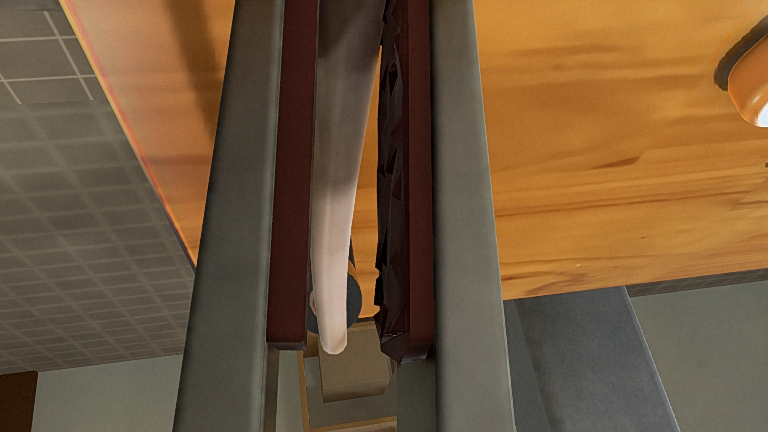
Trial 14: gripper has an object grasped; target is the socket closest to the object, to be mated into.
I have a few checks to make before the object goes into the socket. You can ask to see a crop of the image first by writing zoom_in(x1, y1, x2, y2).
zoom_in(240, 230, 430, 420)
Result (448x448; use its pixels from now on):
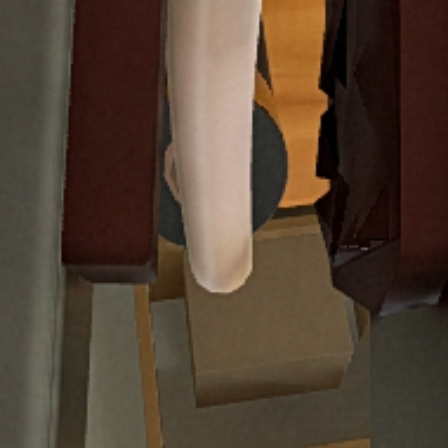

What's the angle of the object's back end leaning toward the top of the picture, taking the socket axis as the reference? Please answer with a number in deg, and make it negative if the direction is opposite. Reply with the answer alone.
29

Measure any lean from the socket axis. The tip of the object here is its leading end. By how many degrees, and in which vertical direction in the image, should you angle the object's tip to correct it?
29° up

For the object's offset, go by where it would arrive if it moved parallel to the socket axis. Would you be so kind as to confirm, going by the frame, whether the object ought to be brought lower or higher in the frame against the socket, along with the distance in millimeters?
Higher, 8.6 mm

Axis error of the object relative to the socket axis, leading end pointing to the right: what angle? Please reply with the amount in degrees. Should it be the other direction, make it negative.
1

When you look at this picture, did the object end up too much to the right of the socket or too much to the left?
right

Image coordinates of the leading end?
[221, 261]

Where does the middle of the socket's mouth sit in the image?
[205, 168]

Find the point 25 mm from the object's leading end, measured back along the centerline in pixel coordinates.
[218, 209]

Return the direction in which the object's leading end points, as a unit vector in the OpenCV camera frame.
[-0.06, 0.45, 0.89]

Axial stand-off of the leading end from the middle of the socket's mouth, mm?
Can't tell exactly when looking along the axis: roughly 13 to 36 mm. A look from the side would settle it.

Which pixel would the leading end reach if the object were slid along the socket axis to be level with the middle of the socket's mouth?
[221, 222]

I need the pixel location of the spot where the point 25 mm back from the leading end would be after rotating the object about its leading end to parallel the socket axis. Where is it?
[221, 314]

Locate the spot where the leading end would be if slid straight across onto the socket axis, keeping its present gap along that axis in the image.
[203, 201]
